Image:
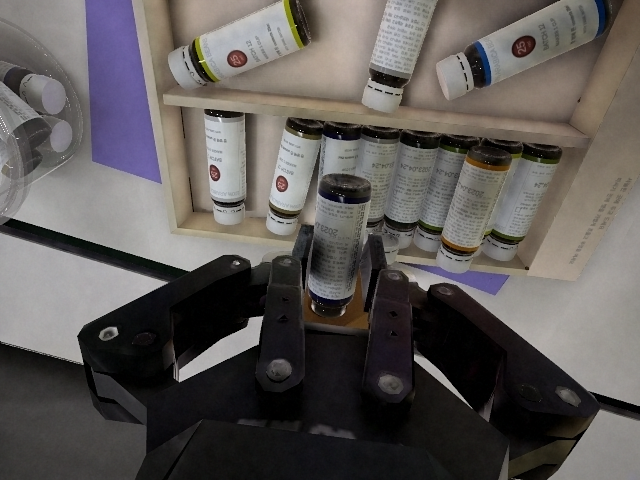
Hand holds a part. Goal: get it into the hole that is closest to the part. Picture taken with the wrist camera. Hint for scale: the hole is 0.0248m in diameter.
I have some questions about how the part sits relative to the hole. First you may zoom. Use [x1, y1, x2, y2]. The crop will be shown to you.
[180, 140, 510, 470]
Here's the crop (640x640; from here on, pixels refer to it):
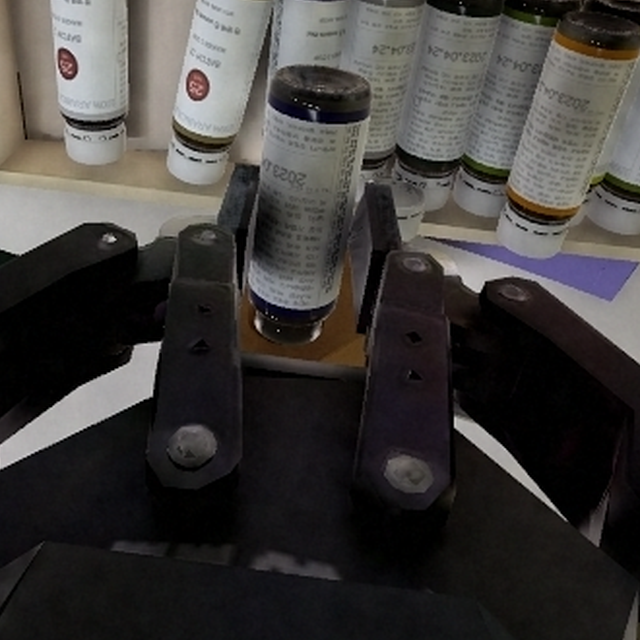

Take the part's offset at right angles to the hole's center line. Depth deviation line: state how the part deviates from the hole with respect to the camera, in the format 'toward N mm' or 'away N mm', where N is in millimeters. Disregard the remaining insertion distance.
toward 23 mm

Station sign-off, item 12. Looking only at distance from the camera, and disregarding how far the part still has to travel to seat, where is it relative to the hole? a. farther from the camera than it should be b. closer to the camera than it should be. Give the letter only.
b
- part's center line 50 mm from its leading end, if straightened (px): (310, 166)
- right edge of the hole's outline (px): (324, 322)
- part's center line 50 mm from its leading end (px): (311, 158)

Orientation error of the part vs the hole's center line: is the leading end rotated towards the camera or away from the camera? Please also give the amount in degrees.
towards, 5°

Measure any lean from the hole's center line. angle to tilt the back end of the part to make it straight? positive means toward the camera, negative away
+5°
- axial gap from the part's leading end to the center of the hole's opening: 19 mm
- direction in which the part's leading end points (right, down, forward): [-0.10, 0.89, 0.45]
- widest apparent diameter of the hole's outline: 78 px
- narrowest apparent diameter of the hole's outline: 53 px
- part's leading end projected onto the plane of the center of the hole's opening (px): (281, 371)
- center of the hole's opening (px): (285, 316)
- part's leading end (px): (288, 323)
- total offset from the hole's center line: 23 mm
